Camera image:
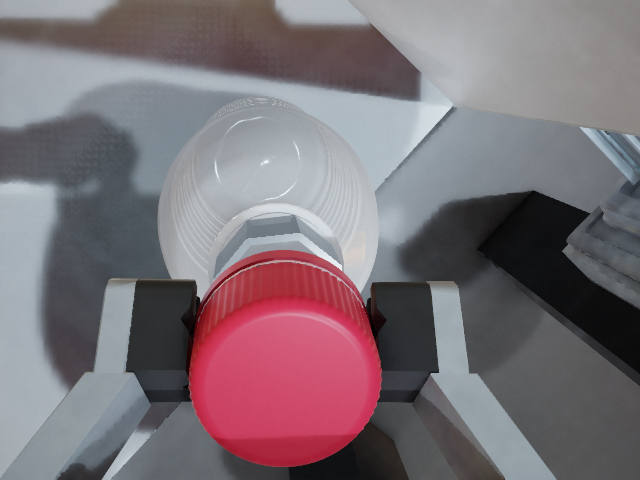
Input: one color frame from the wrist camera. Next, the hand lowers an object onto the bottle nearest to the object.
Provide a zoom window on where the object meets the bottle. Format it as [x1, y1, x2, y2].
[120, 130, 450, 460]
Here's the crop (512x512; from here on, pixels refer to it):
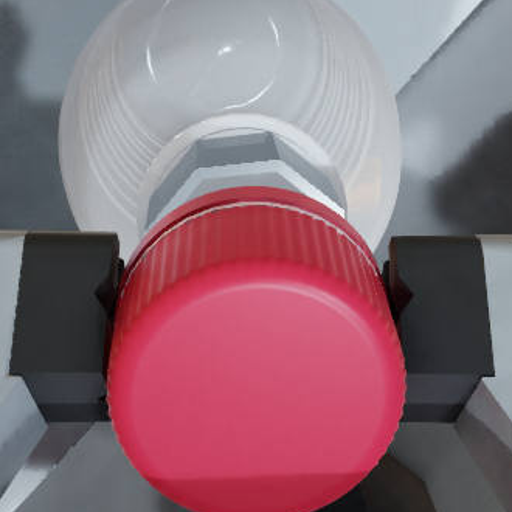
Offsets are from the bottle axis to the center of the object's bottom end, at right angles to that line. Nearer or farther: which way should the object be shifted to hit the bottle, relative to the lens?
Nearer
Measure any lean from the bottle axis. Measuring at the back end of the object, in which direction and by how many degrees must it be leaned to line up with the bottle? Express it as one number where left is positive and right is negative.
-1.6°
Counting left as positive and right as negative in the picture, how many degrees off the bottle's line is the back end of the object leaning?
1.6°
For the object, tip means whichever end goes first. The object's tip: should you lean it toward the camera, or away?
away
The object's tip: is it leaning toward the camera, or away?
toward
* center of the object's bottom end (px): [252, 310]
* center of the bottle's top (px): [249, 260]
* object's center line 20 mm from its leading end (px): [258, 395]
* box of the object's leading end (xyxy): [117, 184, 384, 428]
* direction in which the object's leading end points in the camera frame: [-0.08, -0.31, 0.95]
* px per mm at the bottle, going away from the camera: 7.8
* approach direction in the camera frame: [-0.10, -0.22, 0.97]
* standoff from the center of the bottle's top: 6.1 mm
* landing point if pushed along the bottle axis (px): [250, 293]
